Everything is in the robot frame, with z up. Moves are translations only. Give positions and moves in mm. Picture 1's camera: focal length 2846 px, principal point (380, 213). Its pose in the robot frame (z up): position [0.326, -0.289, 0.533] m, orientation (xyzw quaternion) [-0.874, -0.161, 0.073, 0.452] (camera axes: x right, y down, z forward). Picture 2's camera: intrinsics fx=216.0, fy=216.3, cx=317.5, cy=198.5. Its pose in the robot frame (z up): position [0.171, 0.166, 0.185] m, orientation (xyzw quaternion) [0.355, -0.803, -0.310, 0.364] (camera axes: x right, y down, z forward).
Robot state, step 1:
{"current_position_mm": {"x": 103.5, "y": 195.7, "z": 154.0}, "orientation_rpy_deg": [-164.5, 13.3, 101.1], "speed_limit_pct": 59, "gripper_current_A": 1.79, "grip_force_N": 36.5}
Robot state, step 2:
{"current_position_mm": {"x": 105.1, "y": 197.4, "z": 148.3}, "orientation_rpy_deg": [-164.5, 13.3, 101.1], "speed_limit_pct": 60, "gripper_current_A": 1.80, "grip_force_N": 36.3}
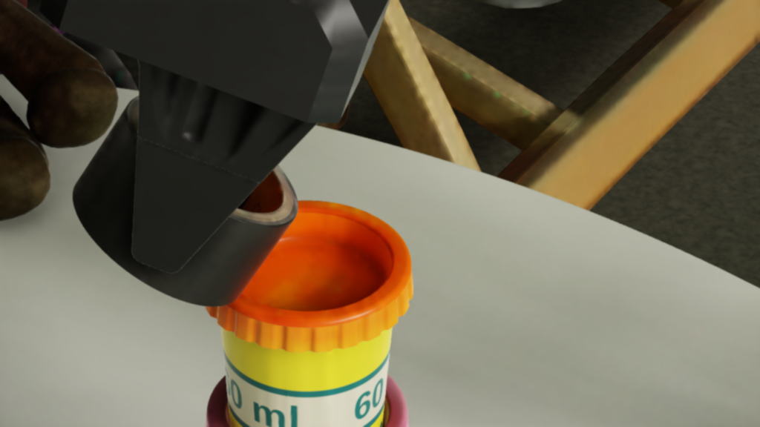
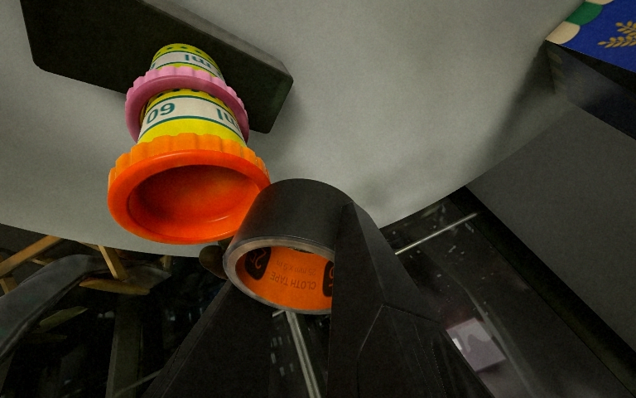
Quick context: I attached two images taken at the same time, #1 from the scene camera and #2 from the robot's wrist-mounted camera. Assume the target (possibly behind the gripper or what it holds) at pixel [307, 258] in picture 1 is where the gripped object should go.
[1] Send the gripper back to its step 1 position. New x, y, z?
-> {"x": 103.5, "y": 195.7, "z": 154.0}
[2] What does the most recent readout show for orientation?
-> [-164.5, 13.3, 101.1]
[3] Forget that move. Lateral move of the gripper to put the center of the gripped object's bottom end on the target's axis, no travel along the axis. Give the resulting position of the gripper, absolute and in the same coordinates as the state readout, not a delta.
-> {"x": 133.7, "y": 219.4, "z": 148.3}
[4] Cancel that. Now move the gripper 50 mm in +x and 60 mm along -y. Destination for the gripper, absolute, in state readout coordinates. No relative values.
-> {"x": 155.1, "y": 137.4, "z": 148.3}
